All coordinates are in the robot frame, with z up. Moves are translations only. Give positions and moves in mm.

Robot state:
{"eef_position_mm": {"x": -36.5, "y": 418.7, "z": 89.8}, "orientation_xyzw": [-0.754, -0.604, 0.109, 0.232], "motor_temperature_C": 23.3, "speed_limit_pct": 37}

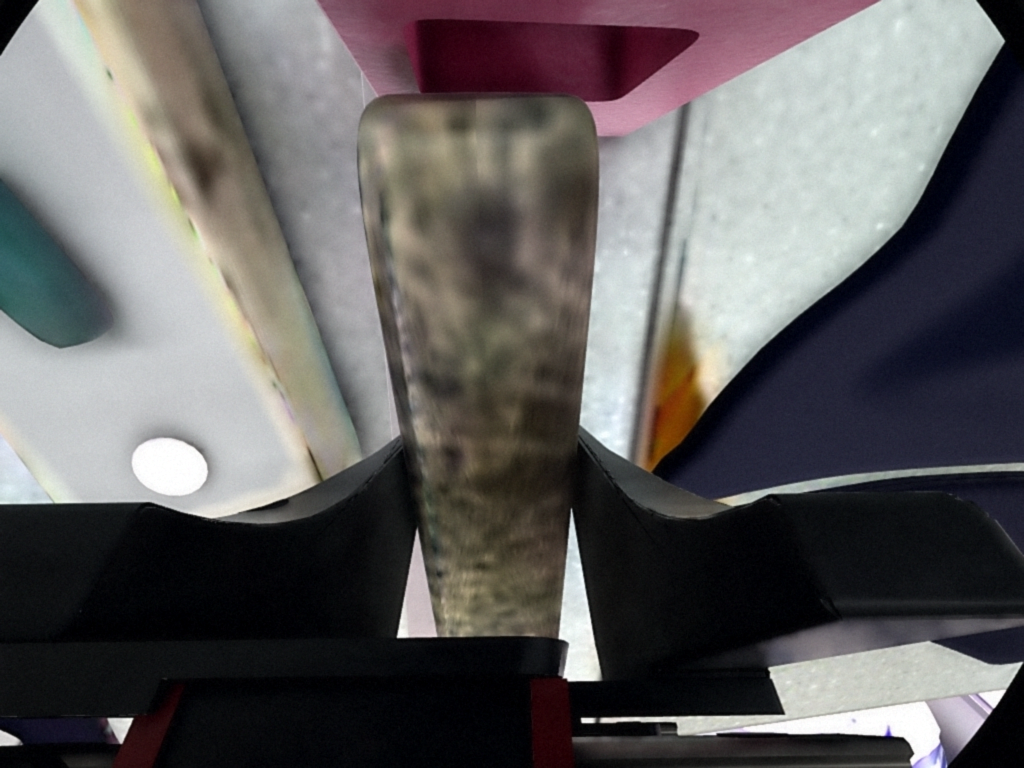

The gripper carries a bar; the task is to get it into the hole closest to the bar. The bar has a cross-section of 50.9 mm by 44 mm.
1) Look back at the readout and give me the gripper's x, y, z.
{"x": -36.5, "y": 418.7, "z": 89.8}
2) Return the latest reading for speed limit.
37%
